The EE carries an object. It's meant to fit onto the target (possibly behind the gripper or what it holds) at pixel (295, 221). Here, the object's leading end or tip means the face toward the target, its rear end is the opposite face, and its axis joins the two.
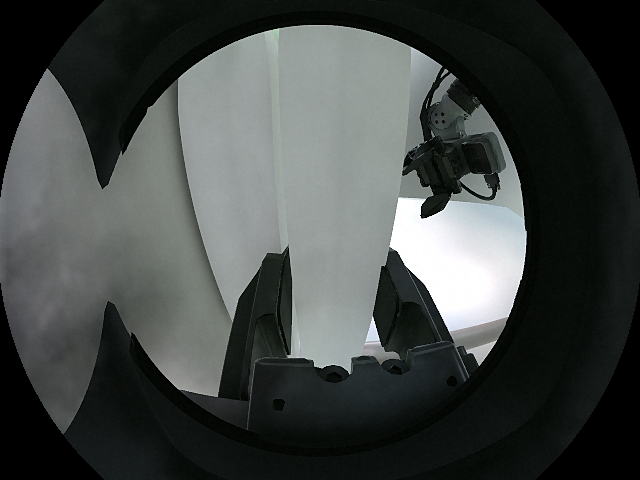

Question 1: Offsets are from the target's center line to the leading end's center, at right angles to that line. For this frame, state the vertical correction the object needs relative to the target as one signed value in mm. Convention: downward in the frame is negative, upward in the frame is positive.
-6.8 mm
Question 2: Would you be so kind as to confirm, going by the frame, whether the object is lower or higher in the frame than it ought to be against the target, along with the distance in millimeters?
Higher, 6.8 mm
